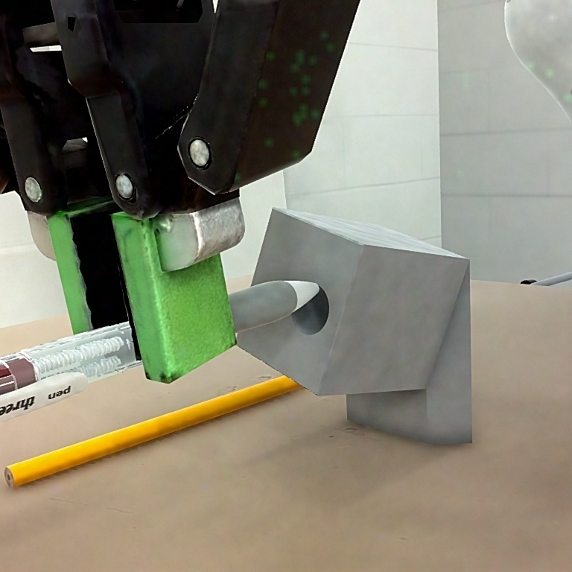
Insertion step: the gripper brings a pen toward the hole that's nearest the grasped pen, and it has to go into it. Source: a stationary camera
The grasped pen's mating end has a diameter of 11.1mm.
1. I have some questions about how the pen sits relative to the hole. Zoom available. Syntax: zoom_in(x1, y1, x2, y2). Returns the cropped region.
zoom_in(180, 220, 380, 420)
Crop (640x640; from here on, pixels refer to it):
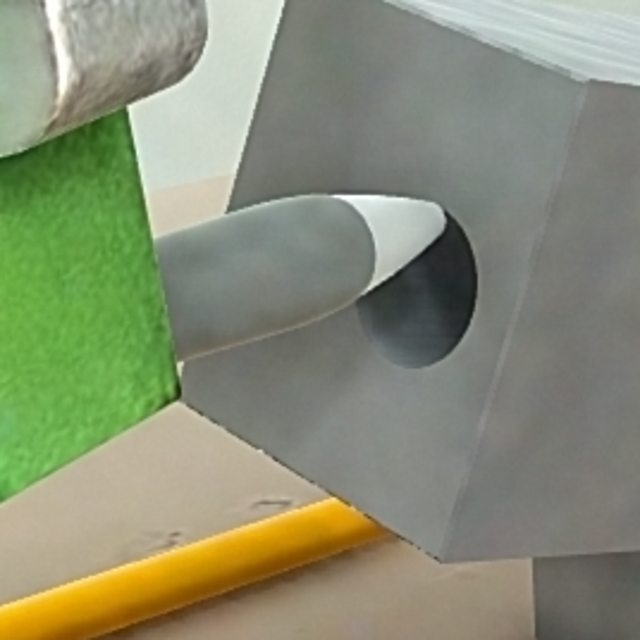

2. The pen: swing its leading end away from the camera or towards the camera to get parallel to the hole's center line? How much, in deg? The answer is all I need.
Towards, 9°

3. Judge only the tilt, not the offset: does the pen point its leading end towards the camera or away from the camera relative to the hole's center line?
Away

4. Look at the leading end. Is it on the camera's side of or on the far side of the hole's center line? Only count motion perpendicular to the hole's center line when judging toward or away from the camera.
Camera's side

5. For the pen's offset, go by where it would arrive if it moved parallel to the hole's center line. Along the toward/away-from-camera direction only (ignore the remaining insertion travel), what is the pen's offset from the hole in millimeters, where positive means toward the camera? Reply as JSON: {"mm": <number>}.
{"mm": 3.9}

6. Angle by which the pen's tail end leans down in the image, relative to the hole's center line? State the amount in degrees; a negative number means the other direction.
+12

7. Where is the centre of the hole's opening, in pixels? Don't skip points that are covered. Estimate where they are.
(414, 284)

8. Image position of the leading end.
(431, 219)

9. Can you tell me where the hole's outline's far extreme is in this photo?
(354, 280)

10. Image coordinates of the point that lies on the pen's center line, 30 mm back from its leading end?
(233, 279)

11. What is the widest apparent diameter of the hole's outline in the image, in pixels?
167 px

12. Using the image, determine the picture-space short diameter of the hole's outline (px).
122 px

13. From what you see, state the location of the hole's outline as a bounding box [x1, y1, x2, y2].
[354, 201, 477, 368]

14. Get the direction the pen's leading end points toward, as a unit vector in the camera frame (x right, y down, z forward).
[0.58, -0.17, 0.79]

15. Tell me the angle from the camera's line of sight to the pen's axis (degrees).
35°

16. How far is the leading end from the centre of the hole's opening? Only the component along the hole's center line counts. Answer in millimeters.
2.4 mm

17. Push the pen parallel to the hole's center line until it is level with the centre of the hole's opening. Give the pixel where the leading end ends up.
(448, 220)
